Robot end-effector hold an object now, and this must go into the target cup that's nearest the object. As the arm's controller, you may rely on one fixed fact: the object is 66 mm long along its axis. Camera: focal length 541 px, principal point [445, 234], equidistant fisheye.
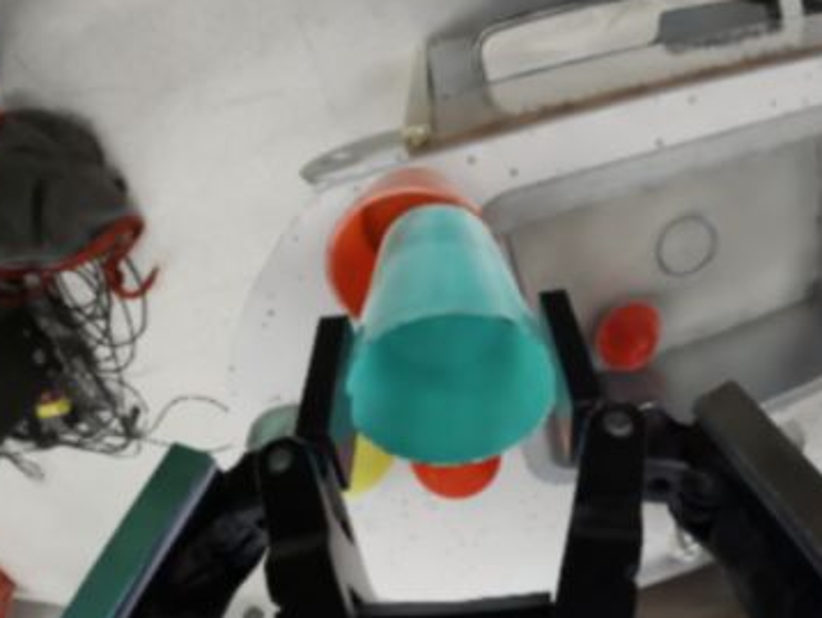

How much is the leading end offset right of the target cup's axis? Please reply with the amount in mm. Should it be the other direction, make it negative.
8.2
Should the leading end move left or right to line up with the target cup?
left
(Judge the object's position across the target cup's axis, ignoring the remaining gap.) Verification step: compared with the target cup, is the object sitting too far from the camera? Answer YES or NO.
NO
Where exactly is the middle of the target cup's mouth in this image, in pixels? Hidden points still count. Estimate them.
[412, 270]
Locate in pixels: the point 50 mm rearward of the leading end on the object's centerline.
[446, 353]
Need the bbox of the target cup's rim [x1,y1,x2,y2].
[331, 193, 494, 337]
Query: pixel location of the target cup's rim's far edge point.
[414, 337]
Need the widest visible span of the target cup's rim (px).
163 px
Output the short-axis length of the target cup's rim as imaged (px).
143 px
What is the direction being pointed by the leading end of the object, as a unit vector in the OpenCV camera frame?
[-0.06, -0.45, 0.89]
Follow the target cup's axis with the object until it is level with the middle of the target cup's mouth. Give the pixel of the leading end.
[437, 253]
